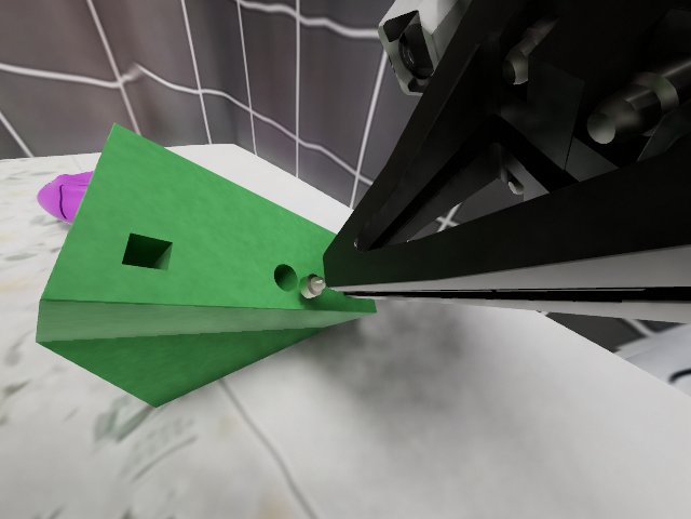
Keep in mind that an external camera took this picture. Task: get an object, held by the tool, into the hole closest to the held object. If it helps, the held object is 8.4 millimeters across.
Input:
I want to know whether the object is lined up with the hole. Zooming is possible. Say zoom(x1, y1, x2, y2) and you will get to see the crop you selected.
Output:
zoom(240, 210, 350, 320)
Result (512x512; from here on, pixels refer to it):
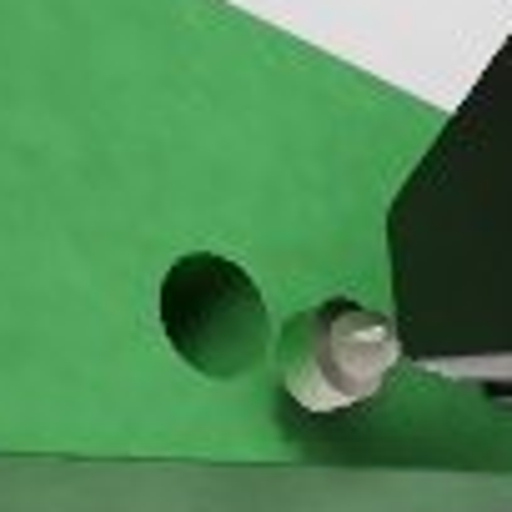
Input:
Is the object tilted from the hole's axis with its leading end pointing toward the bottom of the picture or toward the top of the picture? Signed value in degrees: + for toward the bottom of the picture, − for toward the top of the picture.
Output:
-2.7
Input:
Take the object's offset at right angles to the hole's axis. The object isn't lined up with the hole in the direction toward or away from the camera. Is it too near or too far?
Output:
Too far
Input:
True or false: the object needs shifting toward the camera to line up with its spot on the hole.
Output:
True
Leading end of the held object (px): [315, 359]
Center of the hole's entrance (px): [217, 314]
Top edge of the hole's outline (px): [189, 253]
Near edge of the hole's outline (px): [166, 335]
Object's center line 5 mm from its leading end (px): [359, 344]
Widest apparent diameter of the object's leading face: 102 px
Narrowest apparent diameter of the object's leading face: 72 px
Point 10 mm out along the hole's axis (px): [299, 274]
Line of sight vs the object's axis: 46.1°
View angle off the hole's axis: 43.0°
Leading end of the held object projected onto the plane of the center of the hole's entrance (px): [271, 378]
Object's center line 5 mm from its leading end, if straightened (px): [358, 341]
